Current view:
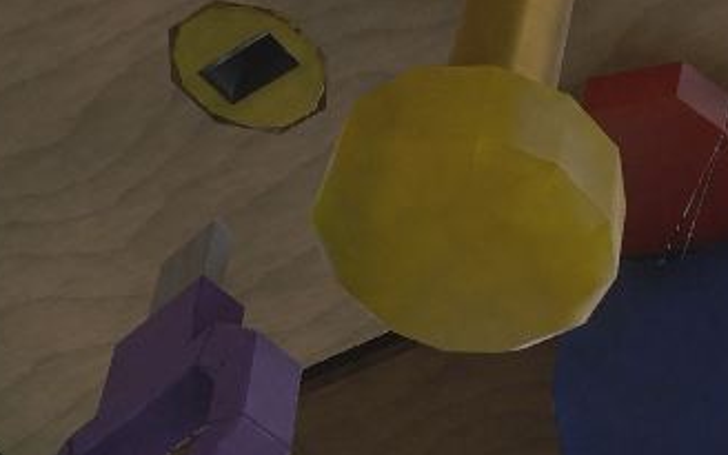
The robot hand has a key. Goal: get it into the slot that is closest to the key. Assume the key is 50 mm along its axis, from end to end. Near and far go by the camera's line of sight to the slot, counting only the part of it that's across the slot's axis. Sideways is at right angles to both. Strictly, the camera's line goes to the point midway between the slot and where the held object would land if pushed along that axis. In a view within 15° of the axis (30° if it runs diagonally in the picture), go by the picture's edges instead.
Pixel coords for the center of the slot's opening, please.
[247, 68]

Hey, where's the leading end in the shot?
[200, 238]

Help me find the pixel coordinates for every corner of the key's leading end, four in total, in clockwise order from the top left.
[167, 252], [217, 211], [233, 224], [183, 264]

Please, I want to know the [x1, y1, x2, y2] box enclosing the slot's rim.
[206, 35, 294, 99]

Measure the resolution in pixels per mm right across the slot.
8.6

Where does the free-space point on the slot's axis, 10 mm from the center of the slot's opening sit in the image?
[224, 124]

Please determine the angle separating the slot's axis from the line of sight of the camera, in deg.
43

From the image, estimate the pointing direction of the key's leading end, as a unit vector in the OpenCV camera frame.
[0.02, -0.59, 0.81]

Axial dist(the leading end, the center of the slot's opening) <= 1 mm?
no

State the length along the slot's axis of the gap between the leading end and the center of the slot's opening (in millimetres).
21

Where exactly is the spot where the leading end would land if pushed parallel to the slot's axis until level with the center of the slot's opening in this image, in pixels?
[251, 113]

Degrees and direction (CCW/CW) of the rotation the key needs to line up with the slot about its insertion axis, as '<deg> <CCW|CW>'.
6 CW

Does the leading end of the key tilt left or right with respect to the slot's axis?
left

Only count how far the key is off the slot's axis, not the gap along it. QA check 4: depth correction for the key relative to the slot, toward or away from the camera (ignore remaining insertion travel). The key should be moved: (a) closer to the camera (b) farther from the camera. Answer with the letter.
a

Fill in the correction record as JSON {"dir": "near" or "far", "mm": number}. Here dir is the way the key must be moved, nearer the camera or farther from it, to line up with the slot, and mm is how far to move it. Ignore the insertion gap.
{"dir": "near", "mm": 7}

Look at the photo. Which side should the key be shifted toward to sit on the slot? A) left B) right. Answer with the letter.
A

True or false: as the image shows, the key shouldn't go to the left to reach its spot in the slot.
False

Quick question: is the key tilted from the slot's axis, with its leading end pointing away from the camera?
yes

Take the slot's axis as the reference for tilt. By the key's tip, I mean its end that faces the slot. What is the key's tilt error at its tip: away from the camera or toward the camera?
The tip is off by 13° away from the camera.
